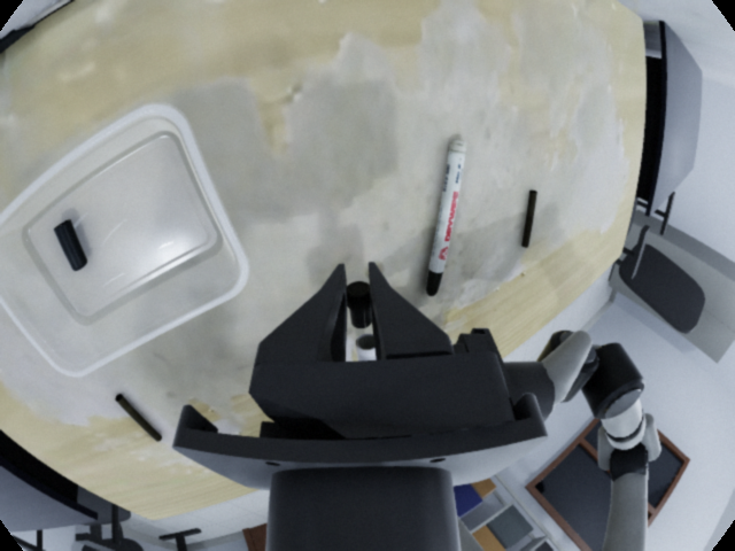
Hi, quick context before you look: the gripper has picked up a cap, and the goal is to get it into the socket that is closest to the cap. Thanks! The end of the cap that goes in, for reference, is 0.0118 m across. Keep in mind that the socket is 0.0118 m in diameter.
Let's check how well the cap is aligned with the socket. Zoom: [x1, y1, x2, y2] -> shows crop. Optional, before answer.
[310, 270, 430, 390]
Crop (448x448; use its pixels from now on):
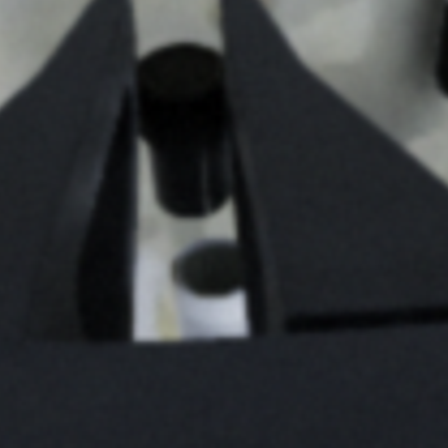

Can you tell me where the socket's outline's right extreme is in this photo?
(253, 263)

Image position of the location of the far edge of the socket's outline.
(212, 241)

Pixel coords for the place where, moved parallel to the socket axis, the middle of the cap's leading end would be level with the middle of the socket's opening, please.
(202, 269)

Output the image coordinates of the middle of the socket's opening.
(214, 267)

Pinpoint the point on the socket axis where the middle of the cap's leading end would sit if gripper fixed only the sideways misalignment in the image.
(207, 191)

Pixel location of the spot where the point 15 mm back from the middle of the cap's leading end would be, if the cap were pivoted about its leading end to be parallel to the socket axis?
(185, 114)

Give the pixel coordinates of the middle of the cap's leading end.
(193, 192)

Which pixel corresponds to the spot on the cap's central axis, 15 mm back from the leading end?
(185, 118)

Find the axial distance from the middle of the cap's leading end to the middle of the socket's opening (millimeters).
16.4

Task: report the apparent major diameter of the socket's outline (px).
76

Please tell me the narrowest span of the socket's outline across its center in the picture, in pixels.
53

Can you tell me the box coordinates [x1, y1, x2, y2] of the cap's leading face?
[154, 165, 233, 221]
